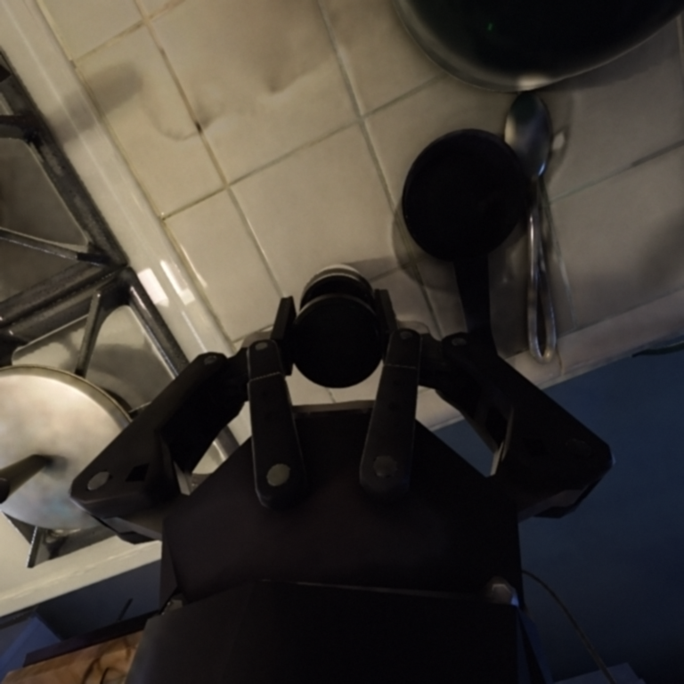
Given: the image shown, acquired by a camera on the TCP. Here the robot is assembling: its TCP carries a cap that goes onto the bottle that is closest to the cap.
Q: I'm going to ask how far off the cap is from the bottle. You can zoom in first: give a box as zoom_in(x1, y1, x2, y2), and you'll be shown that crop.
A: zoom_in(260, 280, 440, 460)
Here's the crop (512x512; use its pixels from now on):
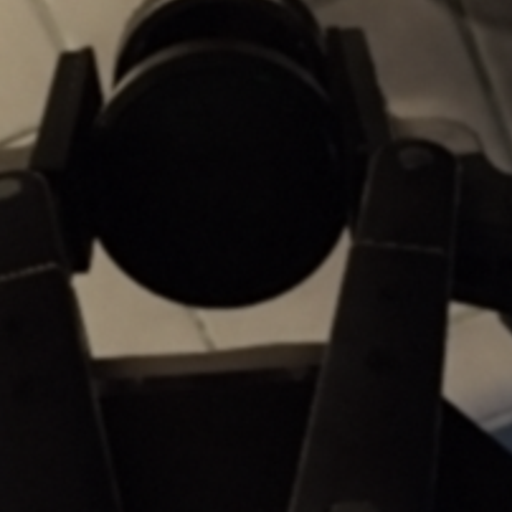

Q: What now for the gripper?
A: Swing the cap's back end 2° up in the image, pivoting on its leading end. Shift the cap 10.4 mm up in the image. Then guide it straight on.

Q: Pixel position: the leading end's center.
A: (219, 163)

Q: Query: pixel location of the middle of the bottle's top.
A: (221, 98)

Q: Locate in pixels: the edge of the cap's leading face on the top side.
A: (218, 37)

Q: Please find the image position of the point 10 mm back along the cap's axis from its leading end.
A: (218, 181)

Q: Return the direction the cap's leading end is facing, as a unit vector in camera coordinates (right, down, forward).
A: [0.00, -0.31, 0.95]

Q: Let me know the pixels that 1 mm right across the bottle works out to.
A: 5.6

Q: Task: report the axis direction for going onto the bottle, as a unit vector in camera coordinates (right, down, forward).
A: [0.00, -0.27, 0.96]

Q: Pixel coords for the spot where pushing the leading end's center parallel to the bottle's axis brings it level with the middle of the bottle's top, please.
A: (219, 154)

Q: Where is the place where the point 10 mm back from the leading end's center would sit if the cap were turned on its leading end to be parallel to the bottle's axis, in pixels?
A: (218, 178)

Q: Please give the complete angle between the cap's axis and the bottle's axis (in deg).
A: 2

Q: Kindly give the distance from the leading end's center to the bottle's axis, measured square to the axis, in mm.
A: 10.4
